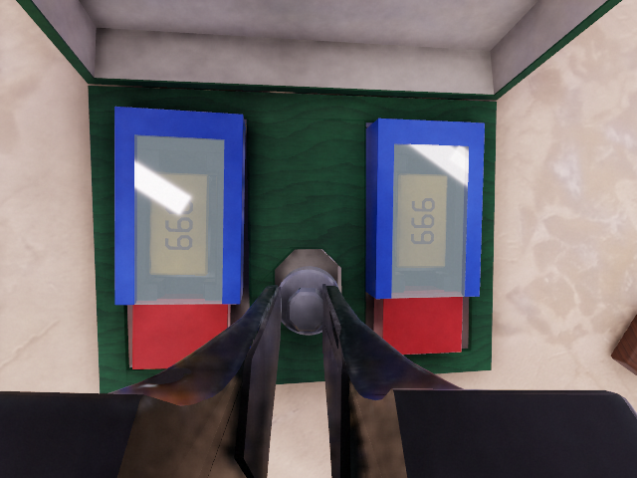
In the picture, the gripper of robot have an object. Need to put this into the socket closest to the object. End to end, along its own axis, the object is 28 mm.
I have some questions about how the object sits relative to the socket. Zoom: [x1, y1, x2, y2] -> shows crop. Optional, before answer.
[210, 220, 380, 390]
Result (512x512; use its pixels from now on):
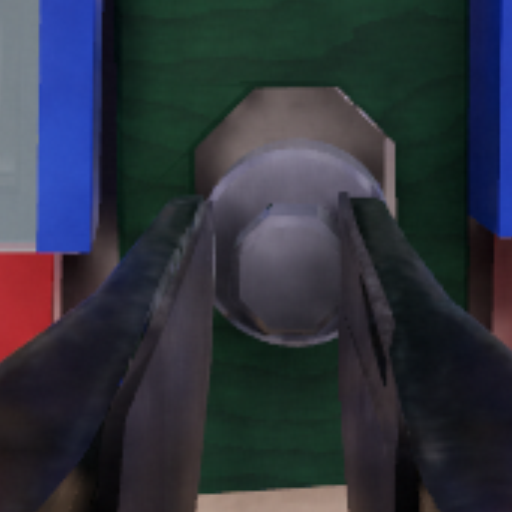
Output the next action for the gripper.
Tilt the object's tail end 8° right, pivoting on its leading end. Move the object 5.0 mm up in the image. Then slide it straight in.
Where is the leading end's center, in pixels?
[297, 230]
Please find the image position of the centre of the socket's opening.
[297, 189]
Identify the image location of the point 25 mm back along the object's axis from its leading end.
[292, 271]
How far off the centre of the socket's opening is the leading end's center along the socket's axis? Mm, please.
Can't tell exactly from nearly end-on: about 0 to 10 mm. A look from the side would settle it.
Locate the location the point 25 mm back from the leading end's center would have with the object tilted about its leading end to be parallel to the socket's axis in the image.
[322, 272]
